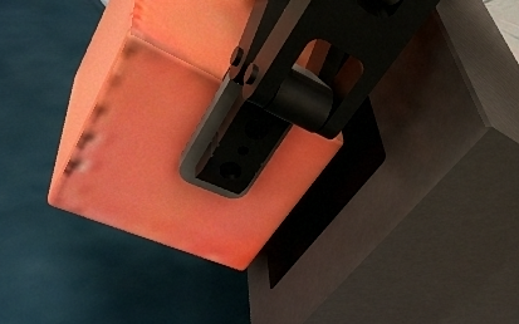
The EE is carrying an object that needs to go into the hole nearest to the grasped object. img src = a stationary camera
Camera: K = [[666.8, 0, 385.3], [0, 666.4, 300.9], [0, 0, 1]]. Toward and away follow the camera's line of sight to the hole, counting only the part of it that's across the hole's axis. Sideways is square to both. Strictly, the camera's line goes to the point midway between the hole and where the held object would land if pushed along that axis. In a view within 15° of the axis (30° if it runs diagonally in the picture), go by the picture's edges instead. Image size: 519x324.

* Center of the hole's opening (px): (311, 159)
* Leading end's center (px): (283, 148)
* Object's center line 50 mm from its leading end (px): (152, 86)
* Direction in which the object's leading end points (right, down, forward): [0.78, 0.29, 0.55]
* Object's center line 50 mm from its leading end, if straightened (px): (153, 85)
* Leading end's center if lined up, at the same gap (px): (296, 152)
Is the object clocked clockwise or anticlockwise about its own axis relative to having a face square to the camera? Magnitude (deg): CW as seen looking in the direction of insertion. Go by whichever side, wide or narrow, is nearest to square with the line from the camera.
Clockwise, 31°
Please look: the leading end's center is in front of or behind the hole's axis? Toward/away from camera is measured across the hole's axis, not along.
Behind
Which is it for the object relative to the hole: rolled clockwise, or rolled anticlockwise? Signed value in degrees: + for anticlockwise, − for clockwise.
0
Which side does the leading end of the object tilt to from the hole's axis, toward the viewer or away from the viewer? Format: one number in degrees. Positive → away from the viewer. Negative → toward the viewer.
-1
